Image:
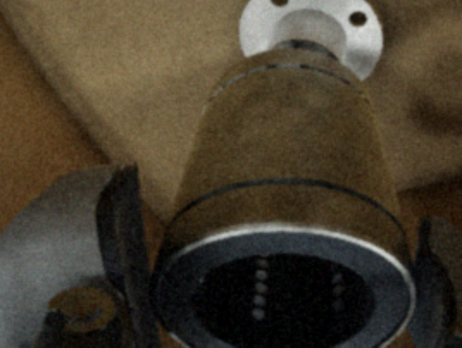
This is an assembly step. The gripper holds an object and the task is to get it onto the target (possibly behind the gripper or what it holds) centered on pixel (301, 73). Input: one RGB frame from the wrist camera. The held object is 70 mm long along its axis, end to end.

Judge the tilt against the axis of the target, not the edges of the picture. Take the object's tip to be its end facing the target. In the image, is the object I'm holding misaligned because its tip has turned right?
No
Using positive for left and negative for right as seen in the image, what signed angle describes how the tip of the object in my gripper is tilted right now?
7°
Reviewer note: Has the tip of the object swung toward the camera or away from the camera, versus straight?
The tip has swung 12° away from the camera.
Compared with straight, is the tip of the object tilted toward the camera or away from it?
The tip is tilted 12° away from the camera.
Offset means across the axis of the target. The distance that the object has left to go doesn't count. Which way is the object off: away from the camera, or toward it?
toward
